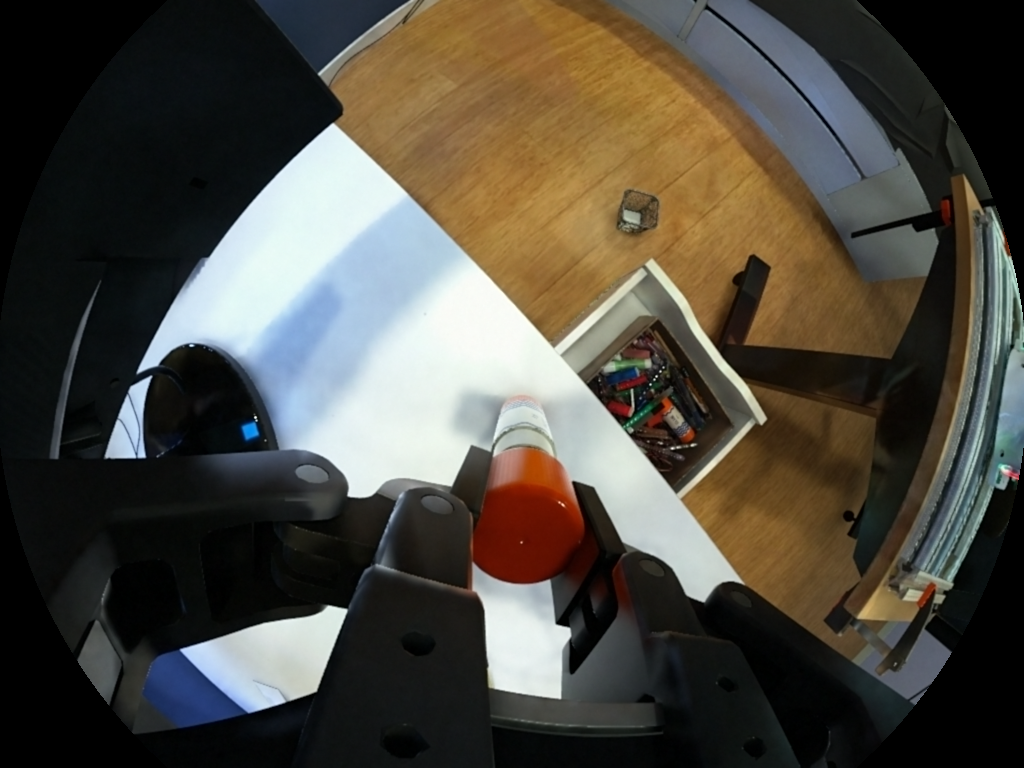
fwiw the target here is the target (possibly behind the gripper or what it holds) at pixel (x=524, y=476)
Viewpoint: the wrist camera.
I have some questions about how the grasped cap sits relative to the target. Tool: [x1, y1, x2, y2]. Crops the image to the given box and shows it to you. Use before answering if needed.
[460, 370, 670, 580]
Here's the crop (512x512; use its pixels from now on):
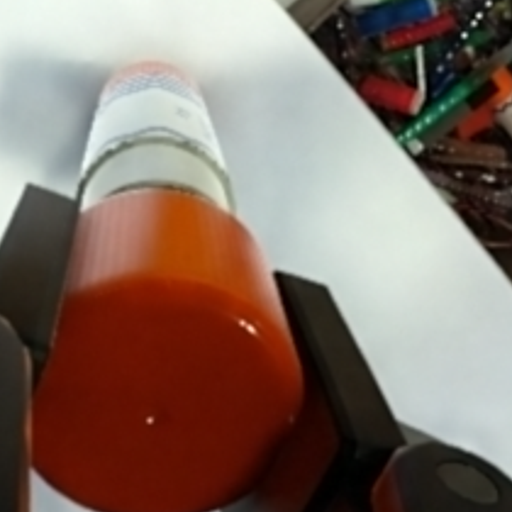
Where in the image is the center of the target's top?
(156, 258)
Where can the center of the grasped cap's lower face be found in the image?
(153, 300)
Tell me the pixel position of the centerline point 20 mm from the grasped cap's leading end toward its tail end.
(154, 390)
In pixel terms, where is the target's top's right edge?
(239, 255)
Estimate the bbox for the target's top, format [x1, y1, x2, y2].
[72, 179, 239, 332]
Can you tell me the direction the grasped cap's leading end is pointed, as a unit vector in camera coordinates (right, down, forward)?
[0.02, -0.13, 0.99]
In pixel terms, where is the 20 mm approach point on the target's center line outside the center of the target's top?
(157, 319)
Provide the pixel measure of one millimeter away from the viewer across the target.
6.5
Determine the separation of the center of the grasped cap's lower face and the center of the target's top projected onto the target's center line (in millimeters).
24.1 mm
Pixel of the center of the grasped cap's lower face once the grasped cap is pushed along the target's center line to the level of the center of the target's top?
(152, 229)
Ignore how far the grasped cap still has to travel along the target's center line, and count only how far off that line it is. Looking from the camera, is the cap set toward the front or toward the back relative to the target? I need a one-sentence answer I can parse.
It is set toward the front.
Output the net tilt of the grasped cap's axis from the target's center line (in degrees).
0°
